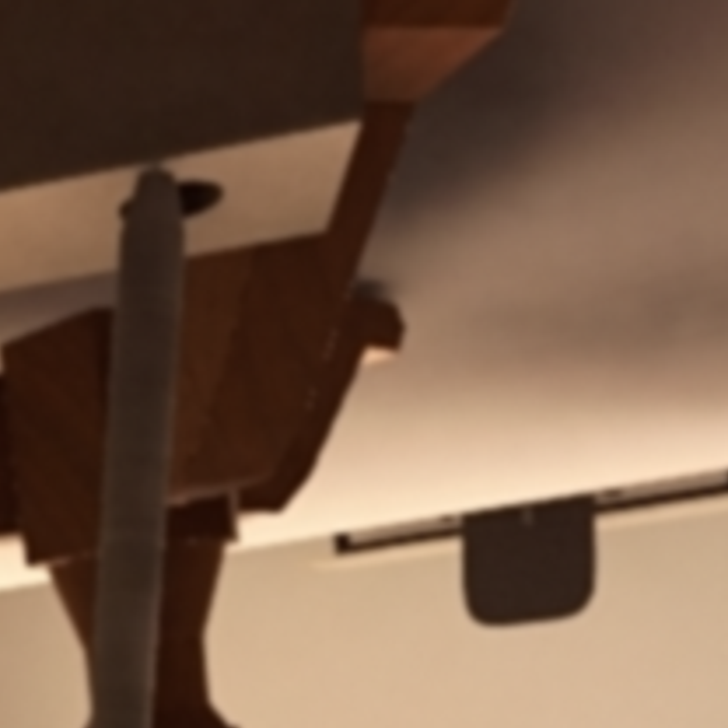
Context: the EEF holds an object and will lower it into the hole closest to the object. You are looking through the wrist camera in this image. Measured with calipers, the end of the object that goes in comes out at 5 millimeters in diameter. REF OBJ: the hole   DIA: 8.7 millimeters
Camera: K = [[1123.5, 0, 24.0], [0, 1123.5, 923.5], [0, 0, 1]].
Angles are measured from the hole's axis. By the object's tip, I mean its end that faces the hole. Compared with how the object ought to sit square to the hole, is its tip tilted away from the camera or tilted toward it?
Away from the camera
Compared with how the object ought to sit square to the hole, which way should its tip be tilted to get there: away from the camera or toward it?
Toward it
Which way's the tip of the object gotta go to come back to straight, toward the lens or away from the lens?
Toward
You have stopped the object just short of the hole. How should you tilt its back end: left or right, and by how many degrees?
Right, 10°
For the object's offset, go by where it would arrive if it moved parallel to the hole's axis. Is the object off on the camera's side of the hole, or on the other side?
the camera's side
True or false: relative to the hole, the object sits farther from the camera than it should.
False
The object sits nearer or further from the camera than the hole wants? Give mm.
Nearer, 9.3 mm.
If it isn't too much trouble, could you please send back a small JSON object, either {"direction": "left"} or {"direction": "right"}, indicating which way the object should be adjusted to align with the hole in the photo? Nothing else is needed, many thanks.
{"direction": "right"}
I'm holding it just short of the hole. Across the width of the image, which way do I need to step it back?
To the right.
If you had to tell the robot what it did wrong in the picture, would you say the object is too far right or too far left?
I'd say it's too far left.
